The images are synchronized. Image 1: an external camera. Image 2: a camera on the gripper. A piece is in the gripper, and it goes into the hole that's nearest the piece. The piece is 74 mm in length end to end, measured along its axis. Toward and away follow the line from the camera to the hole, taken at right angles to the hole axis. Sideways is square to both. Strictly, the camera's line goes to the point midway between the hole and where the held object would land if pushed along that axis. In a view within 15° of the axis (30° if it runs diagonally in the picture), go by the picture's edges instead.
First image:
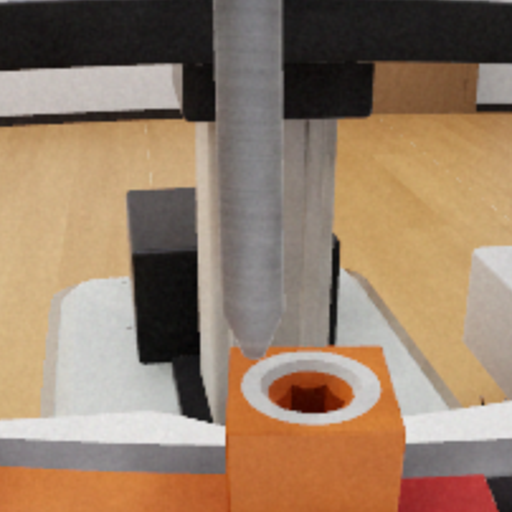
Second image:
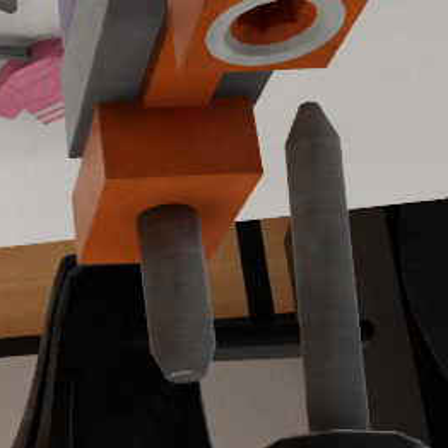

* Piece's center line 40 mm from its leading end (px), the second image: [340, 444]
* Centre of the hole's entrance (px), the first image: [311, 385]
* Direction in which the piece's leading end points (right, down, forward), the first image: [0.00, 0.96, 0.28]
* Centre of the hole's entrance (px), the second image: [274, 28]
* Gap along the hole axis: 6 mm
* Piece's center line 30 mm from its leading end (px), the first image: [248, 47]
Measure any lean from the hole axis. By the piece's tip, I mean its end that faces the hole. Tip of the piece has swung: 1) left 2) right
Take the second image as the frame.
2
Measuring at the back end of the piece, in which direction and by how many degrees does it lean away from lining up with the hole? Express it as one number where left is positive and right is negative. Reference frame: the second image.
+4.2°
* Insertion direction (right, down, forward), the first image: [-0.03, 0.94, 0.35]
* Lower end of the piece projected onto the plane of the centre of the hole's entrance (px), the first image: [254, 410]
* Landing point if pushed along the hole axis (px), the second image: [300, 57]
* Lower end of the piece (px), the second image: [308, 104]
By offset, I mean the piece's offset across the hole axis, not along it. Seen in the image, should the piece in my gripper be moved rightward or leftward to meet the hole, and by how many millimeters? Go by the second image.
Leftward, 2 mm
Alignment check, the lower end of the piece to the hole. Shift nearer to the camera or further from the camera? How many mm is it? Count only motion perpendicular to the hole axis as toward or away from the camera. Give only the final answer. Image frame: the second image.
Nearer, 7 mm
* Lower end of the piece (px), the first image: [254, 356]
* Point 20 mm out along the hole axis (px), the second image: [302, 188]
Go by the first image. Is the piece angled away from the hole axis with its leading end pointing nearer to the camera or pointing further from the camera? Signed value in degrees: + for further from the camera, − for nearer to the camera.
-3.9
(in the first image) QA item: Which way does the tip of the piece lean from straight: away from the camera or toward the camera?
The tip leans 3.9° toward the camera.
